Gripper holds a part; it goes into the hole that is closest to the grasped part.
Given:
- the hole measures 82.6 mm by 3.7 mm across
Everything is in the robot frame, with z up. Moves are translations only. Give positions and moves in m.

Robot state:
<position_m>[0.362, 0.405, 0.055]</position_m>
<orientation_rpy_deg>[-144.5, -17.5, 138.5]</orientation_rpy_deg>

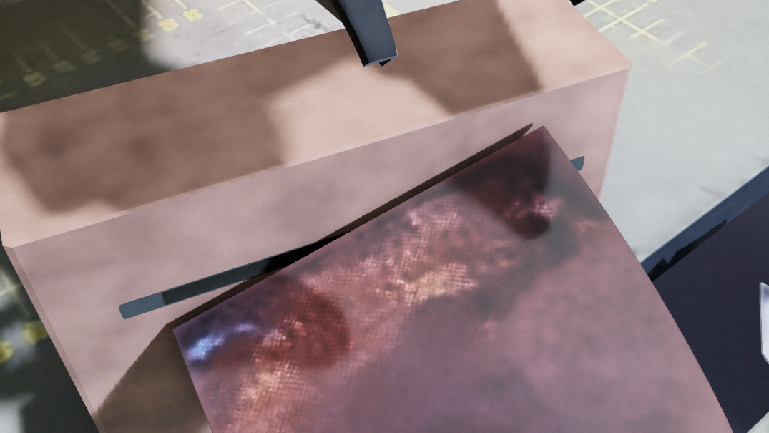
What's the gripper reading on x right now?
0.362
